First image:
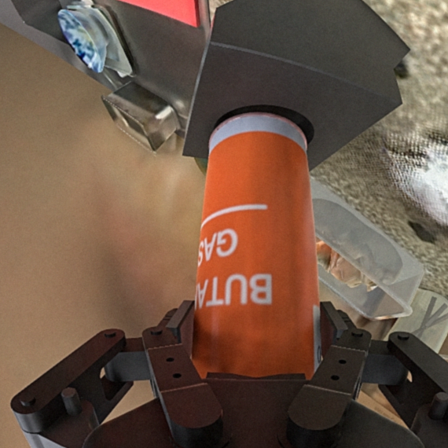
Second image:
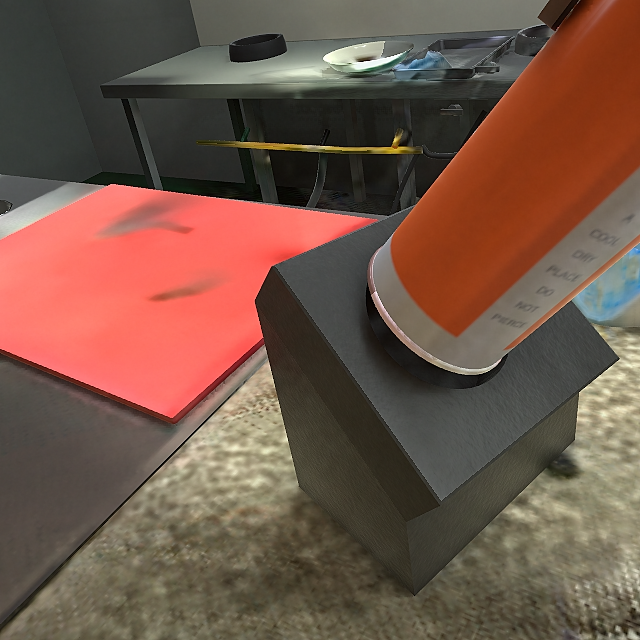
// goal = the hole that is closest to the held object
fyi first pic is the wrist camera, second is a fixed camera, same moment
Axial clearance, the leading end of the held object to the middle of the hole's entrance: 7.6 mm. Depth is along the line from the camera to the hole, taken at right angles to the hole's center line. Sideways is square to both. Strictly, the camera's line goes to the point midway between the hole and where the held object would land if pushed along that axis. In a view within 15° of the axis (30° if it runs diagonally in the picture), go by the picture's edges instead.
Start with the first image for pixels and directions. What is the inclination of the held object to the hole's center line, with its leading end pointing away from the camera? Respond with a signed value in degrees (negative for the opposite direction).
+14

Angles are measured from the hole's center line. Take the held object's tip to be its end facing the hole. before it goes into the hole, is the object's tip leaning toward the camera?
no

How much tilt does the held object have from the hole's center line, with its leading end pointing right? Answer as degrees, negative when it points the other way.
-2

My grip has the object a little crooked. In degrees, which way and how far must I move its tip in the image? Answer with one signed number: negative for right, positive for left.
-2°

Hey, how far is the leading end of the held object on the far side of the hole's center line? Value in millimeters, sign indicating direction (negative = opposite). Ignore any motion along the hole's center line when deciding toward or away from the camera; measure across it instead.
+5

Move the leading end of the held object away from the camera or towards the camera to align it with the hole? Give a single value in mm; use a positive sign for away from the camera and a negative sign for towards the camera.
-5
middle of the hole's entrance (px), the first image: [264, 134]
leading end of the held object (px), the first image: [257, 147]
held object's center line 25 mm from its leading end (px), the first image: [257, 176]
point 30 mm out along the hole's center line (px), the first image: [263, 174]
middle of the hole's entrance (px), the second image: [440, 314]
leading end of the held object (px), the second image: [436, 306]
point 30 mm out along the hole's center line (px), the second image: [478, 276]
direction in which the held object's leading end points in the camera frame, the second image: [-0.47, 0.59, 0.66]
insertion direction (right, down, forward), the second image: [-0.33, 0.47, 0.82]
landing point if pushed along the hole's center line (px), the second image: [427, 315]
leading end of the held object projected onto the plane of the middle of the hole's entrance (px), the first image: [258, 137]

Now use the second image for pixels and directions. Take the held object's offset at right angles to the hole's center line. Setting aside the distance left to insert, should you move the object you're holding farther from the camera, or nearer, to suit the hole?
Farther

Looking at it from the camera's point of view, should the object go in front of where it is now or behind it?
behind
